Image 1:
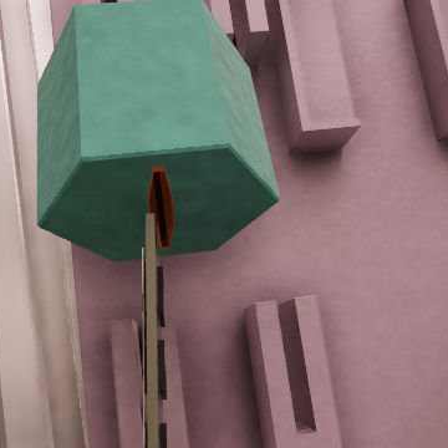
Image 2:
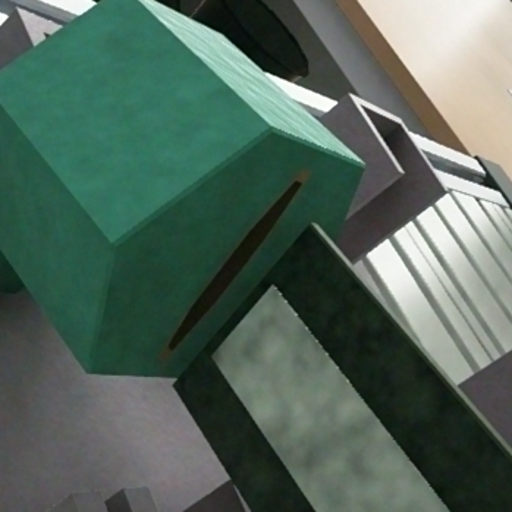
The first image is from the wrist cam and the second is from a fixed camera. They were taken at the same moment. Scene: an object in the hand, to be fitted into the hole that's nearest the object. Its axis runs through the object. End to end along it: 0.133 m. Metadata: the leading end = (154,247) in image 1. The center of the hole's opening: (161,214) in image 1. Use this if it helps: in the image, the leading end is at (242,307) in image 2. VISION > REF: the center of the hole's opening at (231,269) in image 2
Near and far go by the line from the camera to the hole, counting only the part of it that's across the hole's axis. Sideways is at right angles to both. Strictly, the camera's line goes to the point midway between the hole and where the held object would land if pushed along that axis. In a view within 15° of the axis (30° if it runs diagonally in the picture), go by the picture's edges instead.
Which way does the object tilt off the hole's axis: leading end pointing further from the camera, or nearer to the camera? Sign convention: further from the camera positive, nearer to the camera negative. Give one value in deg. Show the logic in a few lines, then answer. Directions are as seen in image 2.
If it were straight, the object would be seen about 62° from end-on
It's seen about 59° from end-on
Its rear end leans 62 - 59 = 3° nearer to the camera, so its leading end points further from the camera
Final answer: 3
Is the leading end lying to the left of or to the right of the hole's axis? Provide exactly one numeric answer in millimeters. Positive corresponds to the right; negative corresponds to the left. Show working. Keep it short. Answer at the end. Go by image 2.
Leading end at (242,307), hole at (231,269)
Gap along the axis ≈ 6.6 mm
Pushed straight in, it lands at (215,276)
Its miss has a component of 16.8 px to the left
Scale that way ≈ 7.0 px/mm
Offset = 16.8 / 7.0 = 2.4 mm
Final answer: -2.4
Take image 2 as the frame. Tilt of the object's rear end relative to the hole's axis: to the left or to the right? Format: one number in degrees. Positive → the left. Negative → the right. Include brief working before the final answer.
Leading end at (242,307)
30 mm back along its center line: (370,481)
If it were straight, that would be at (386,474)
The difference has a component of 17.1 px to the left
At about 8.31 px/mm, that's 17.1 / 8.31 = 2.1 mm
Its rear end leans asin(2.1 / 30) = 4° that way, so its leading end points to the right
Final answer: 4
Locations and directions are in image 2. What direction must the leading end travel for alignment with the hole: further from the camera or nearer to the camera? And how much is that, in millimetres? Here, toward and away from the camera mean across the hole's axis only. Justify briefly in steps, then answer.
Image 2: leading end at (242,307), hole at (231,269)
Image 1: leading end at (154,247), hole at (161,214)
Let g be the gap along the axis, d the offset away from image 2's camera, and s the offset to the right in image 2
s ≈ -2.4 mm
In image 2 it looks 4.9 mm out along the axis: 0.87 g + 0.5 d = 4.9
In image 1 it looks -2.4 mm across the axis (right is positive): 0.92 d + 0.38 s = -2.4
Solving: g = 6.6 mm, d = -1.6 mm
Final answer: Further, 1.6 mm
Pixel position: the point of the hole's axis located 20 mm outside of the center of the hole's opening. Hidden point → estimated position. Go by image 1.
(172,305)
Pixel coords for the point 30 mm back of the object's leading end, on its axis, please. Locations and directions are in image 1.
(156,401)
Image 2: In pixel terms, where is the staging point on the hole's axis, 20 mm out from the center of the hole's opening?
(318,368)
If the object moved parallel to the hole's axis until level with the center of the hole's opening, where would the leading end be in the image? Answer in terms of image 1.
(151,219)
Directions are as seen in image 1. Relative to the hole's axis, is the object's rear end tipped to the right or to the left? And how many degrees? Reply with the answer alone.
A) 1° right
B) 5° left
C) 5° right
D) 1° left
B
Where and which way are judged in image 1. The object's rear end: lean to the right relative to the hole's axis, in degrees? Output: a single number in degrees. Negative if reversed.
-5
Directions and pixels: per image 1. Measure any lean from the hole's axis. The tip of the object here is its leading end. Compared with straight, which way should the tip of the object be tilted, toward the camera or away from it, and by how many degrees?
Away from the camera, 2°
